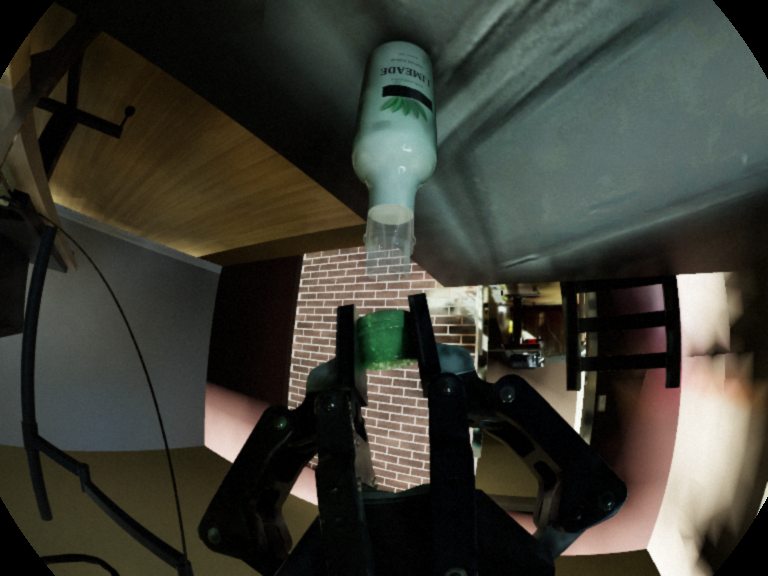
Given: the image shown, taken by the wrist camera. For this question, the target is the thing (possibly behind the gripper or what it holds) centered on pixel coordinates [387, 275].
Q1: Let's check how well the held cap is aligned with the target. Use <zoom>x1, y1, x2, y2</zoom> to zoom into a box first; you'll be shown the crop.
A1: <zoom>280, 200, 450, 370</zoom>
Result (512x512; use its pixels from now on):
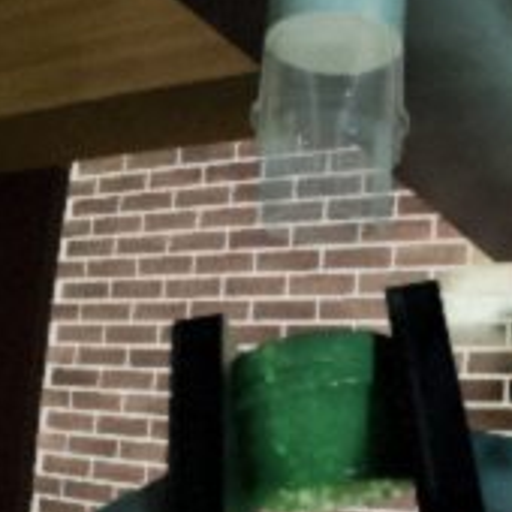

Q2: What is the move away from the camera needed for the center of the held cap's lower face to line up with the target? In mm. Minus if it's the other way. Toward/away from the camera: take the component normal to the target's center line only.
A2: 8.5

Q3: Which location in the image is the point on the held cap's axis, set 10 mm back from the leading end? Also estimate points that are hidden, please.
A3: (324, 429)

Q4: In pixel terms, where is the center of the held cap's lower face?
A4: (314, 361)

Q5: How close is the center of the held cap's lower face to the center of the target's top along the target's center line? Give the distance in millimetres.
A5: 21.8 mm

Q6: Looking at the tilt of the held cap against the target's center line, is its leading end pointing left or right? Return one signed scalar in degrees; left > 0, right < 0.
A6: 11

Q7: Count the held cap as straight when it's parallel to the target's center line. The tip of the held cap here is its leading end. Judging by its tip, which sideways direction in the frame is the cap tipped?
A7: Left

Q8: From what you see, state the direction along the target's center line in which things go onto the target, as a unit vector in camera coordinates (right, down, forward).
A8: [0.06, -0.97, 0.22]

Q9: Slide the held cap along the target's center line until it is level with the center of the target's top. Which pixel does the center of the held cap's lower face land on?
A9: (323, 212)

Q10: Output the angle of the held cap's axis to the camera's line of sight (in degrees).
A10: 72 degrees

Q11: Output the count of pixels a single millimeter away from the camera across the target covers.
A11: 1.7

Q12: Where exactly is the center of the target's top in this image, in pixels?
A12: (323, 227)

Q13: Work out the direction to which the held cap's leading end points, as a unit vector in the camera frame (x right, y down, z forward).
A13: [-0.14, -0.90, 0.41]

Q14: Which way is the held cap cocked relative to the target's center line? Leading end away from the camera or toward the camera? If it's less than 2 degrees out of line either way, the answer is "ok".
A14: Away
